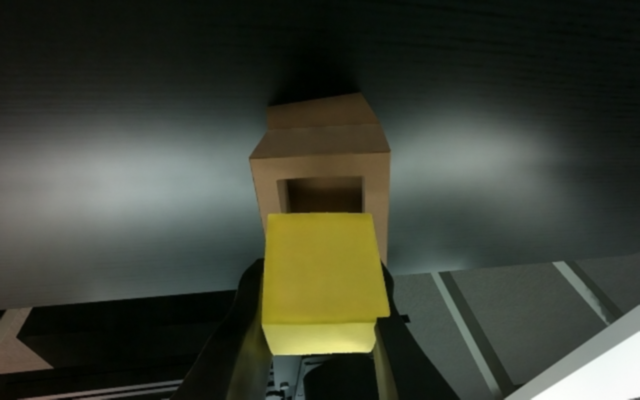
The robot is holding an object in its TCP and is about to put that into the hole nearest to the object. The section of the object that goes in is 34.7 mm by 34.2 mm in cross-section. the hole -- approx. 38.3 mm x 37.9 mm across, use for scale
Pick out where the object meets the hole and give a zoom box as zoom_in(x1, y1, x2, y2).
zoom_in(130, 30, 490, 390)
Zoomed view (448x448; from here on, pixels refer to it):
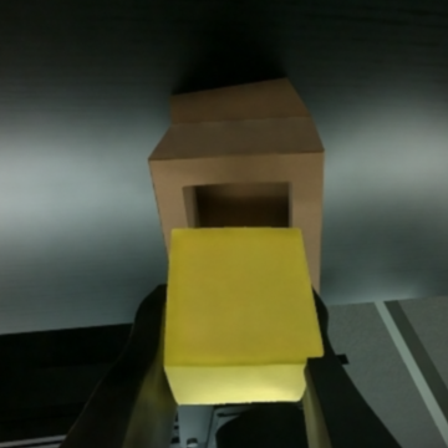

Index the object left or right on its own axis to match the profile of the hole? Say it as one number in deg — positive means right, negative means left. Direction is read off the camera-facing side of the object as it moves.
-6

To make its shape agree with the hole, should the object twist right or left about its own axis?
Left

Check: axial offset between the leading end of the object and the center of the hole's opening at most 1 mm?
No

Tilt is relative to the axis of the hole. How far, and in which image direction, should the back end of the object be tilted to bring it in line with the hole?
6° to the left
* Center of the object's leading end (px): x=235, y=260
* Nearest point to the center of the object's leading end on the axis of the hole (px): x=235, y=278
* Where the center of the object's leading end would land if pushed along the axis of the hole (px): x=240, y=213

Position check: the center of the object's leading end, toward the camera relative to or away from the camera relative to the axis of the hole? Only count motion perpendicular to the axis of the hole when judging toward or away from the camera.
Toward

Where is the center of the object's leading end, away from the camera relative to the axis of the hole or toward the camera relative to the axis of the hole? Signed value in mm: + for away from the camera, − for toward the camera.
-6.8
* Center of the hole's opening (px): x=239, y=229

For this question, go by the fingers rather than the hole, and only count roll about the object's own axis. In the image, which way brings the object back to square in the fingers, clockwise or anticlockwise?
anticlockwise

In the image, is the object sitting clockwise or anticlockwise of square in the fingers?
clockwise
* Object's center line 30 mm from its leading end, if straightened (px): x=226, y=339

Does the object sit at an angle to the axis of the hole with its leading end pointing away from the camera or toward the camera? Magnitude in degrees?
Toward, 22°

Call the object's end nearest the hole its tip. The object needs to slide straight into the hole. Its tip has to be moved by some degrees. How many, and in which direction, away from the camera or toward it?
22 degrees, away from the camera.
